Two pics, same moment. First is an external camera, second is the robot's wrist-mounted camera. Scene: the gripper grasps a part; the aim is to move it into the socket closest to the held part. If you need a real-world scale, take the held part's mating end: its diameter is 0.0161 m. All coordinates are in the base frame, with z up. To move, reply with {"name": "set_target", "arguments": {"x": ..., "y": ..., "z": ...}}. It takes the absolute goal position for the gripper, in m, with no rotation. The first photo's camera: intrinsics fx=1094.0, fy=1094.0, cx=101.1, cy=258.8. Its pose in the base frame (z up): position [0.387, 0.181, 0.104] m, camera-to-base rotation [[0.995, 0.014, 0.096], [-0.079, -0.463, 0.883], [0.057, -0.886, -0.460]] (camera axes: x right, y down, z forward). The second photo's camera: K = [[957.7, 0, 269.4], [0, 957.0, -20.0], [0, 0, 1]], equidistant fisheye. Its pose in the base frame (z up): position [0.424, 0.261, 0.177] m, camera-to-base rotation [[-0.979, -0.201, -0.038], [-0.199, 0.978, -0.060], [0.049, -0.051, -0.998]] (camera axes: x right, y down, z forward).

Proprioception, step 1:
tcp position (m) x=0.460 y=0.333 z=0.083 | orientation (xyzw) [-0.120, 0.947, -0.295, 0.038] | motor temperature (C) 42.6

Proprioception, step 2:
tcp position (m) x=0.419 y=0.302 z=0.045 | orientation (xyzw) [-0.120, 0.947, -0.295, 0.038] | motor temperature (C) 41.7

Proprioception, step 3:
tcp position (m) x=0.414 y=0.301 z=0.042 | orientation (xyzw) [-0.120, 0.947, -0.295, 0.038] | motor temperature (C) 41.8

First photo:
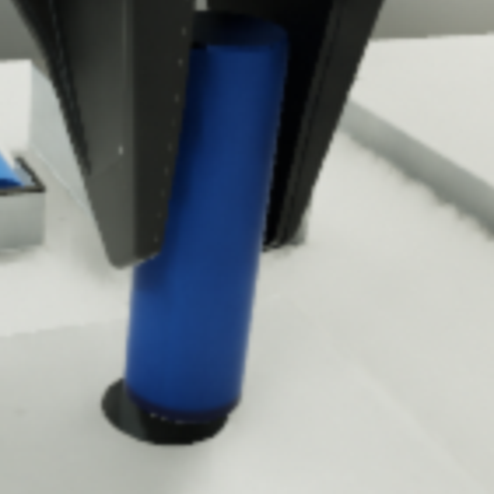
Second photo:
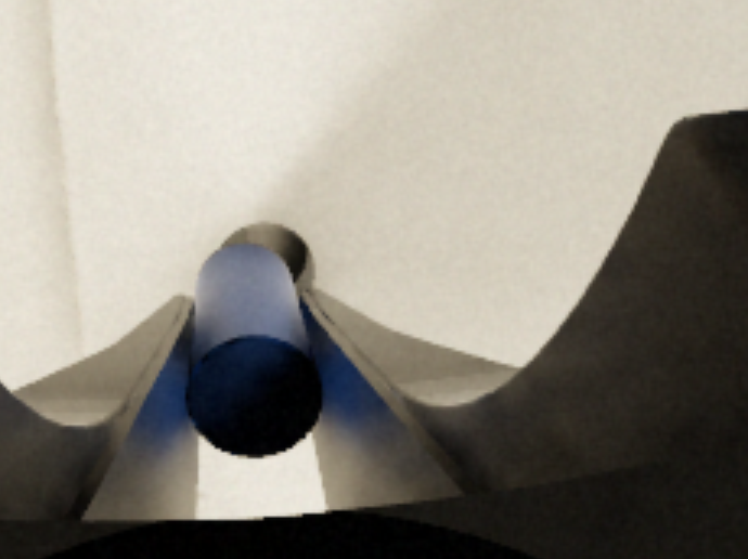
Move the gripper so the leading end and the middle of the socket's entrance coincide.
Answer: {"name": "set_target", "arguments": {"x": 0.411, "y": 0.298, "z": 0.042}}

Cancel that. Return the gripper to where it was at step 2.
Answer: {"name": "set_target", "arguments": {"x": 0.419, "y": 0.302, "z": 0.045}}
